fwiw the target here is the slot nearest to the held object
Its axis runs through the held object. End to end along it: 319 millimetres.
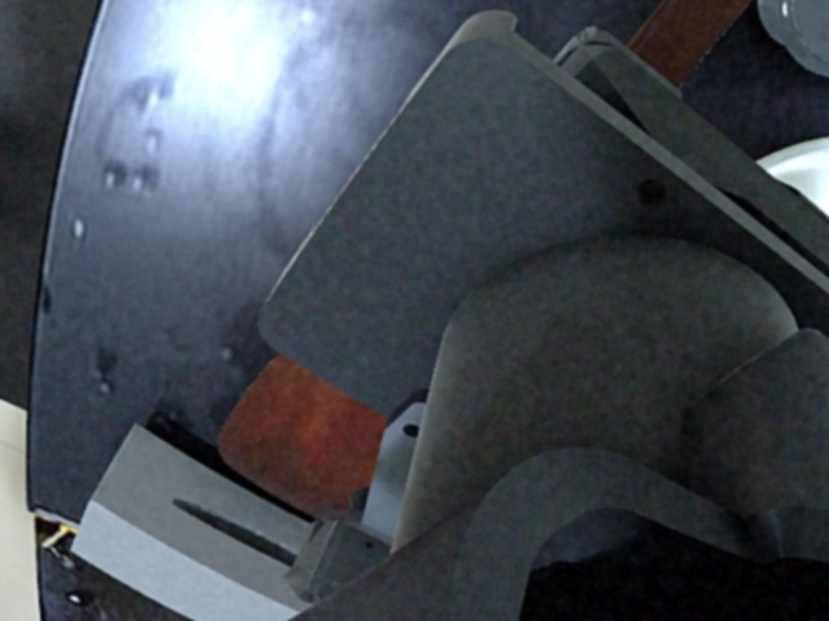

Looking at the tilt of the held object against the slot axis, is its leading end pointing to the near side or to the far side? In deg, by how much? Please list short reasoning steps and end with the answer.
If it were straight, the held object would be seen about 39° from end-on
It's seen about 44° from end-on
Its tail end leans 44 - 39 = 5° to the far side, so its leading end points to the near side
So: 5° to the near side

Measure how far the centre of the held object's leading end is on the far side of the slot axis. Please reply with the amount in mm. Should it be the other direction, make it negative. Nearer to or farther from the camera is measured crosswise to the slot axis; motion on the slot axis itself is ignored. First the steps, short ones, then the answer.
Leading end at (293, 505), slot at (267, 545)
Gap along the axis ≈ 19.1 mm
Pushed straight in, it lands at (274, 527)
Its miss has a component of 17.4 px to the far side
Scale that way ≈ 2.01 px/mm
Offset = 17.4 / 2.01 = 8.7 mm
So: 8.7

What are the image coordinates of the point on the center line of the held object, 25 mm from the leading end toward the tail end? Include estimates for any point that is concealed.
(323, 468)

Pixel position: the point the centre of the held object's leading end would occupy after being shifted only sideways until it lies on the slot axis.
(286, 523)

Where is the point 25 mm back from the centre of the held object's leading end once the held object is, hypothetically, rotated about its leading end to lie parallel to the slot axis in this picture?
(321, 472)

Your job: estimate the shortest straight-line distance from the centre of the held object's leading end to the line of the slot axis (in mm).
9.0
